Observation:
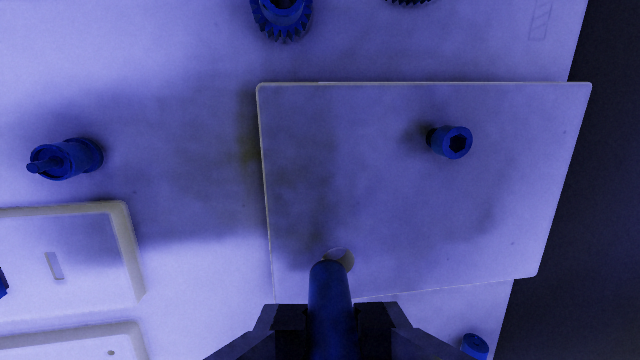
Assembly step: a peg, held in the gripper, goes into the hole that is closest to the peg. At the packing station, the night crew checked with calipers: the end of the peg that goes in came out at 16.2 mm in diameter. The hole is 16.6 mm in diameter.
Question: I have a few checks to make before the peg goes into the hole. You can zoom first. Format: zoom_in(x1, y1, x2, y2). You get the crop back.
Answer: zoom_in(260, 200, 420, 360)
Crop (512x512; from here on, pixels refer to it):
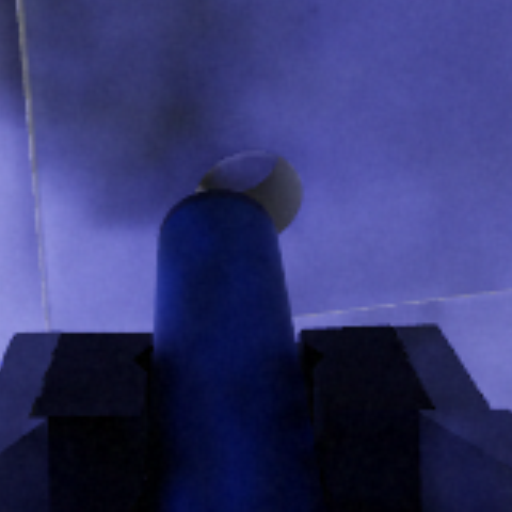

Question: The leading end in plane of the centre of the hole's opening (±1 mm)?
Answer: no
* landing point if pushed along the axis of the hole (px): (203, 185)
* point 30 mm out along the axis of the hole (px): (304, 358)
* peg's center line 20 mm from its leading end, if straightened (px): (249, 357)
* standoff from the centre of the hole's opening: 12.2 mm

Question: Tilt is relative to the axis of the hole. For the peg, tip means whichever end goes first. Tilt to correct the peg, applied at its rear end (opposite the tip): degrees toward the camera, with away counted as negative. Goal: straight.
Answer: -3°
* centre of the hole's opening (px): (249, 200)
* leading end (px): (217, 238)
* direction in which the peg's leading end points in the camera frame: [0.00, -0.29, 0.96]
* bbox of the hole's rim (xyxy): [195, 152, 302, 246]

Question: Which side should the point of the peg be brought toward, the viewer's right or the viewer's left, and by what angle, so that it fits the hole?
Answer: The viewer's left, 8°

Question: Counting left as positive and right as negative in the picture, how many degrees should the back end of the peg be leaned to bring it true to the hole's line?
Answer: -8°

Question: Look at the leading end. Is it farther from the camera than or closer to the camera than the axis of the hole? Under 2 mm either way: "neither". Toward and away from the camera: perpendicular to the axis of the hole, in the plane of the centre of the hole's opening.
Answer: closer
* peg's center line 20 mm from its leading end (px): (223, 357)
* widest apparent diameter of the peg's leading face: 119 px
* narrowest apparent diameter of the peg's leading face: 101 px
